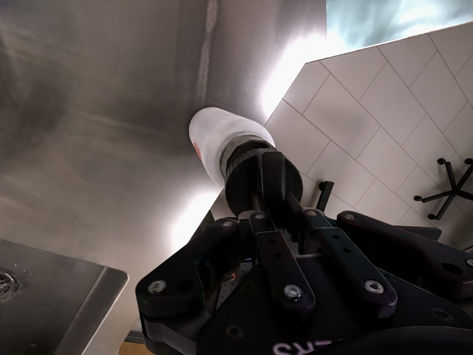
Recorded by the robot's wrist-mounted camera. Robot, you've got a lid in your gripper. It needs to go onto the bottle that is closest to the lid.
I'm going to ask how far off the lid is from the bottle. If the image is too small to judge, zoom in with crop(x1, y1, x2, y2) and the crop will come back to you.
crop(190, 110, 330, 250)
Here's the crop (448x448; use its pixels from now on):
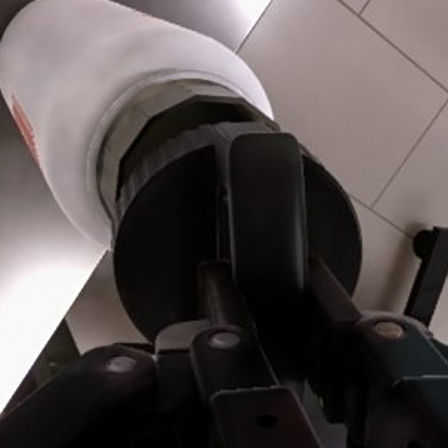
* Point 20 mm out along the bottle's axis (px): (229, 209)
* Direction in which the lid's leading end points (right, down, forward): [-0.05, -0.32, 0.95]
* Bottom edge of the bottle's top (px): (203, 274)
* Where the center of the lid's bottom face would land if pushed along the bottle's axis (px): (197, 206)
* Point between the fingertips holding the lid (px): (256, 296)
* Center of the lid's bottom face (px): (226, 236)
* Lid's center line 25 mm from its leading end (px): (241, 268)

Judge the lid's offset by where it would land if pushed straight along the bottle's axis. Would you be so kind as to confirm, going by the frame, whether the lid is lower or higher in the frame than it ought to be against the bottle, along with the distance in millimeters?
Lower, 6.0 mm

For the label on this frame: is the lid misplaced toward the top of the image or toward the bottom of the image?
Bottom

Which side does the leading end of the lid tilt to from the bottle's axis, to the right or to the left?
Right

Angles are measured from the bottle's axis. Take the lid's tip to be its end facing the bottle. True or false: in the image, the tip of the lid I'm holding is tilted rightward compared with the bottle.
True
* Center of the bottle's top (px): (206, 188)
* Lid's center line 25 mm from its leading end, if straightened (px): (262, 271)
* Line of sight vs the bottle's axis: 28.5°
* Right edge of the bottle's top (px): (292, 179)

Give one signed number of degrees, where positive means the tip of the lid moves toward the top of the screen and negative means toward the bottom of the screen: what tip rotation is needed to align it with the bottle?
3.0

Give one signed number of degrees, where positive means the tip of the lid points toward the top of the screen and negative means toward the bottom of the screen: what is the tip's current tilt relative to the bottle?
-3.0
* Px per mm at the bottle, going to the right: 2.9

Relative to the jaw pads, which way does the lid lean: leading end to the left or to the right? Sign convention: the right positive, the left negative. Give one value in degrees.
0.1
